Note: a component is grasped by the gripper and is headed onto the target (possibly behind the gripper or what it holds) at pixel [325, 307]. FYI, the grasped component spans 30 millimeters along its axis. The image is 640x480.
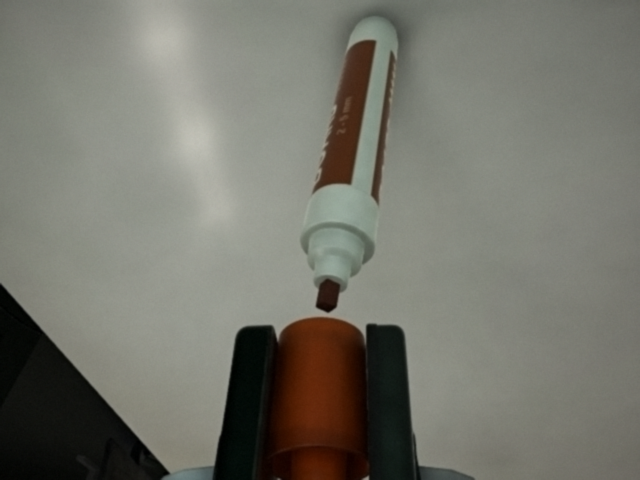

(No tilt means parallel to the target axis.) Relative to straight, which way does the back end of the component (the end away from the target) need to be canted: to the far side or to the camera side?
Far side

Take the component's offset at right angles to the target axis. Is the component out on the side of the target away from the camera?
Yes

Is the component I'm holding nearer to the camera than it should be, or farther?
It's farther than it should be.

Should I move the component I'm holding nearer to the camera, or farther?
I should move it nearer.

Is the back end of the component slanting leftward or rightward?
It slants rightward.

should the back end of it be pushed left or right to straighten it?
left

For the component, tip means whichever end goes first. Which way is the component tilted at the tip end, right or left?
Left
